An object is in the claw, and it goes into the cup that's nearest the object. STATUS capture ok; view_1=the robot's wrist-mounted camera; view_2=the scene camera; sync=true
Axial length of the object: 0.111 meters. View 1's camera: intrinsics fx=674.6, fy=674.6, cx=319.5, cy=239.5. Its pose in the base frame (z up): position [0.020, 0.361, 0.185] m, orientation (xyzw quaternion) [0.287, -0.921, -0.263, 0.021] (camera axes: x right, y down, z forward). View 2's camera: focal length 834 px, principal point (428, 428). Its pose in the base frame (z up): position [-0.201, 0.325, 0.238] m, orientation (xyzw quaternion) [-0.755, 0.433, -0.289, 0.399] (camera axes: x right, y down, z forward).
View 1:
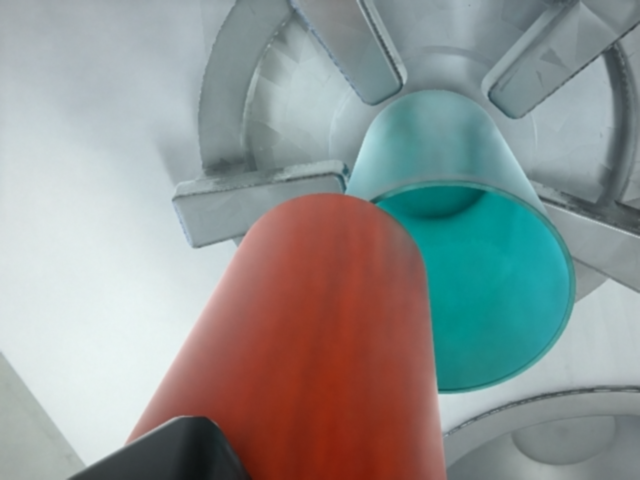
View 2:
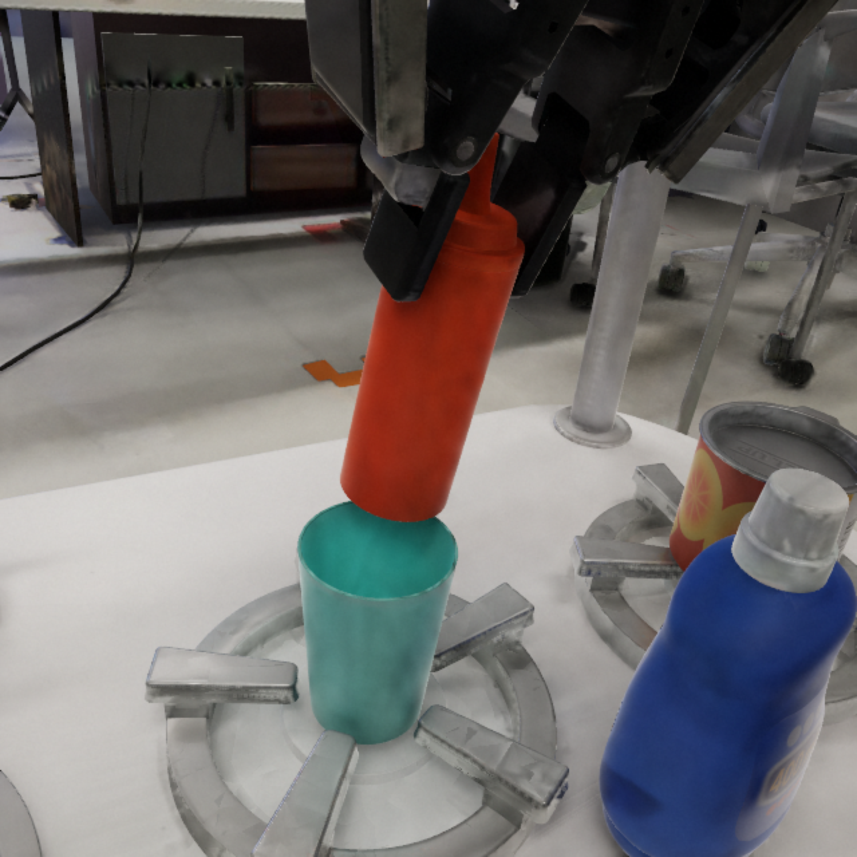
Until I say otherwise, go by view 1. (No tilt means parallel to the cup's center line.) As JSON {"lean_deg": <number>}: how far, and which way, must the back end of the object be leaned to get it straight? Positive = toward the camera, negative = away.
{"lean_deg": -8}
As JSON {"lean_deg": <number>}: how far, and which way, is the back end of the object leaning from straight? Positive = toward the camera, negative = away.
{"lean_deg": 8}
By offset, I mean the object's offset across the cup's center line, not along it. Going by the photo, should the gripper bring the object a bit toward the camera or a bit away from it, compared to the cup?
A bit away from the camera, 5.6 mm.
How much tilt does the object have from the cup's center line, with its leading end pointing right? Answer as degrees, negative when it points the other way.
-1
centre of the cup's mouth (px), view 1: (442, 297)
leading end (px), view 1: (329, 285)
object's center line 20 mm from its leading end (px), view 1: (317, 343)
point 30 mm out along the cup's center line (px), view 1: (451, 412)
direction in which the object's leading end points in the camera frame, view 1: [0.10, -0.37, 0.92]
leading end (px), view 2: (393, 487)
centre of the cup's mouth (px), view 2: (378, 545)
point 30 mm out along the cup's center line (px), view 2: (385, 461)
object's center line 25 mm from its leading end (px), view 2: (411, 421)
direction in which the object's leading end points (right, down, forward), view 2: [-0.23, 0.83, 0.50]
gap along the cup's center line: 0.65 cm
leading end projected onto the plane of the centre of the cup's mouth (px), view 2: (392, 504)
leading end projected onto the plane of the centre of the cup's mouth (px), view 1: (332, 266)
